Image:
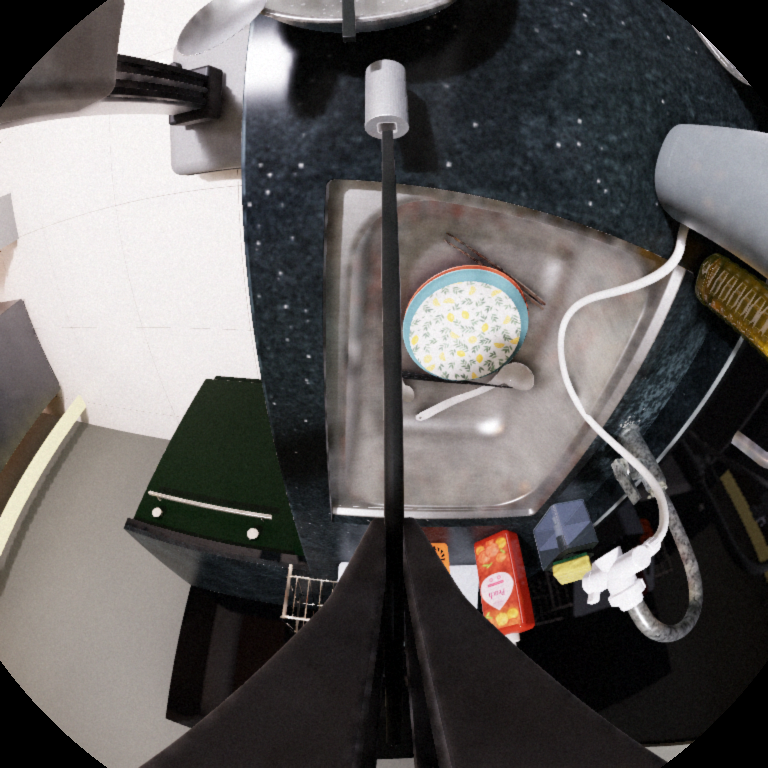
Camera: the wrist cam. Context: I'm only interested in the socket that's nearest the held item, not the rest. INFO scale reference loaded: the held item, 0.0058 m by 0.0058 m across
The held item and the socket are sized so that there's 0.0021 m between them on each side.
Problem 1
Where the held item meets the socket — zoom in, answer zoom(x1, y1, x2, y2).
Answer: zoom(340, 80, 440, 180)
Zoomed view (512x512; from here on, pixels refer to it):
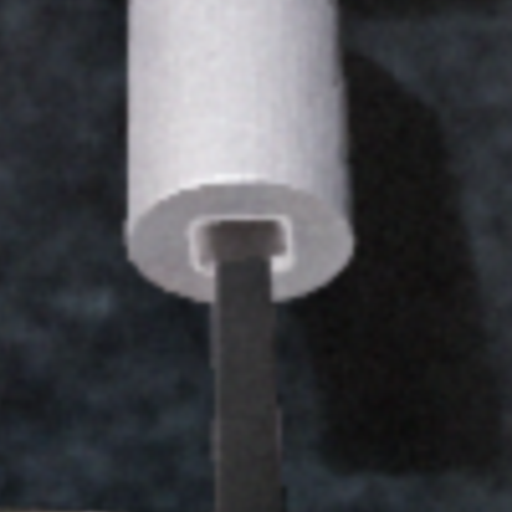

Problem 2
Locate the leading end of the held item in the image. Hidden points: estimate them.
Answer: (243, 279)

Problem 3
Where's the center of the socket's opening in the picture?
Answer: (241, 245)

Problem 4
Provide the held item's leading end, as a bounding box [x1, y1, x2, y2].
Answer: [213, 254, 273, 304]

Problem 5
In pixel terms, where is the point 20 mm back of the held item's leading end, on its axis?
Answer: (246, 356)

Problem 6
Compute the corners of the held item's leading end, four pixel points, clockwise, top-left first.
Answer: (213, 258), (269, 254), (273, 300), (218, 304)

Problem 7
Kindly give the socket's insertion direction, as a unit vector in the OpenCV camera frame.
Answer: [-0.01, -0.99, -0.12]

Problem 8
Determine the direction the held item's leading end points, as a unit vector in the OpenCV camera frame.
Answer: [0.00, -0.92, 0.39]

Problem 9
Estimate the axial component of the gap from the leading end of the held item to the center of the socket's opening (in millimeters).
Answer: 12.4

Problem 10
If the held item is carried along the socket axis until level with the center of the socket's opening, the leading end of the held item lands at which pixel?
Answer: (241, 196)

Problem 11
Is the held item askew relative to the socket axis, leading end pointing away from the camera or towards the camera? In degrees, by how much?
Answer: 30° away

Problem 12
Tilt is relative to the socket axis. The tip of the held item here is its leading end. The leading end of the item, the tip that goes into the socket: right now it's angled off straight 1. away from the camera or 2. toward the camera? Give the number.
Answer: 1

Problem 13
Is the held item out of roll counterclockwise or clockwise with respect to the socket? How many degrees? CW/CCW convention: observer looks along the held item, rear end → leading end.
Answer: Unclear from this view: probably between 31° clockwise and 11° counterclockwise. I'd look again from closer, or from another side.

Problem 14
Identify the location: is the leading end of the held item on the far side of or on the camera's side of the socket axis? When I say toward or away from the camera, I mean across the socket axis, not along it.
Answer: Camera's side

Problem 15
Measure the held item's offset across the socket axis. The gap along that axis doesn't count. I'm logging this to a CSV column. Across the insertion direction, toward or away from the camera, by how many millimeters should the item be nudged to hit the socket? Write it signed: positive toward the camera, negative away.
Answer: -9.5
